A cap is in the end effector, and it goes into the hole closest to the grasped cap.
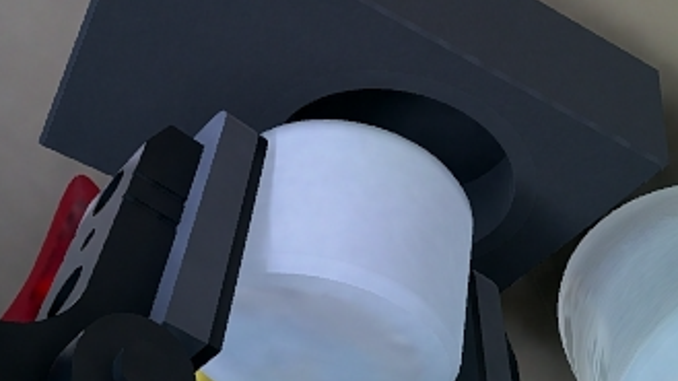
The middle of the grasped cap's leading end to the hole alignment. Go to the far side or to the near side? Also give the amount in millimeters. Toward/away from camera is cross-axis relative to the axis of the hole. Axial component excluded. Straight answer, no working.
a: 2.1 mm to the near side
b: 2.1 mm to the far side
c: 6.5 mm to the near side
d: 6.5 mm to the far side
b
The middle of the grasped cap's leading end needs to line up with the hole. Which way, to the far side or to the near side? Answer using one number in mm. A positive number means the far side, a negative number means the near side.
2.1
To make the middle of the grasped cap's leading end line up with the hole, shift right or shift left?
right
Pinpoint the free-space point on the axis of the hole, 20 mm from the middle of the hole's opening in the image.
(369, 286)
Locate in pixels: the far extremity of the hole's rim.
(372, 253)
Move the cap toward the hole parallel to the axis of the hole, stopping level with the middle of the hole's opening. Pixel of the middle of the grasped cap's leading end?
(356, 164)
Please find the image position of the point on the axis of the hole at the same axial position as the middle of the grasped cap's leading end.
(381, 224)
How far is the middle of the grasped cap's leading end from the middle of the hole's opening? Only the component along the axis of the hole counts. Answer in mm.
8.8 mm
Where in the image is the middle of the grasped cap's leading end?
(346, 208)
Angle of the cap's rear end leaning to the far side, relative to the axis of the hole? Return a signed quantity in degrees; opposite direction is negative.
0
